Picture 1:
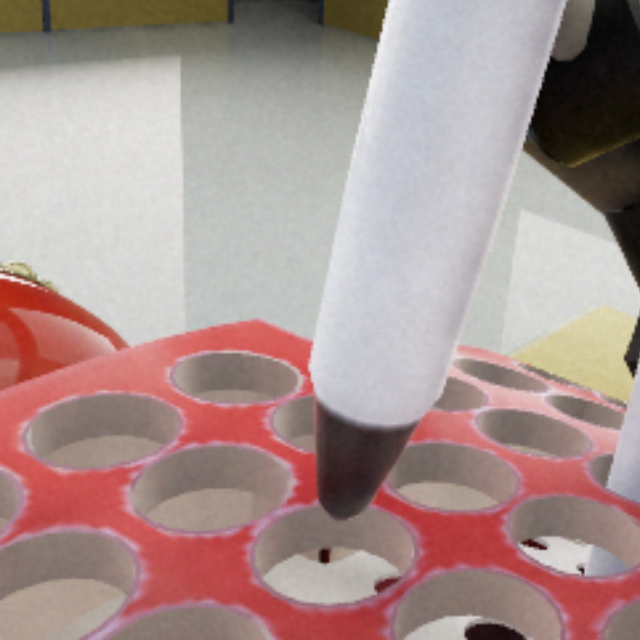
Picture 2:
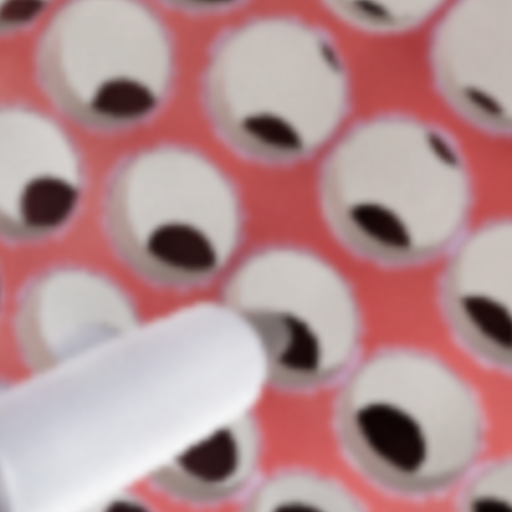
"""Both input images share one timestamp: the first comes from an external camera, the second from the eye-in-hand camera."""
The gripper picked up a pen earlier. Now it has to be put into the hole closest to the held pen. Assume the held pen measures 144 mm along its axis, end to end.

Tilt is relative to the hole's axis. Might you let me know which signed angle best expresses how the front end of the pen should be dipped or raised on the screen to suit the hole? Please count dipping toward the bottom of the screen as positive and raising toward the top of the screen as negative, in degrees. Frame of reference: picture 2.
-2°
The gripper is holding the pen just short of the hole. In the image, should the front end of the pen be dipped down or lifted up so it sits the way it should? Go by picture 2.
up
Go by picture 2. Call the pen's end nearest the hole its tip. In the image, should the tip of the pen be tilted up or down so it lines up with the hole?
up
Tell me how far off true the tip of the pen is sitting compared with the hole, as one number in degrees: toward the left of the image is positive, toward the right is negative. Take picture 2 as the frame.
-9°
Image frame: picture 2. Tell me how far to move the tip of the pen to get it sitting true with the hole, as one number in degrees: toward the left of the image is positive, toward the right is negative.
9°
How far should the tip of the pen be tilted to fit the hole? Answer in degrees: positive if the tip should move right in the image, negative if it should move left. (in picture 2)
-9°
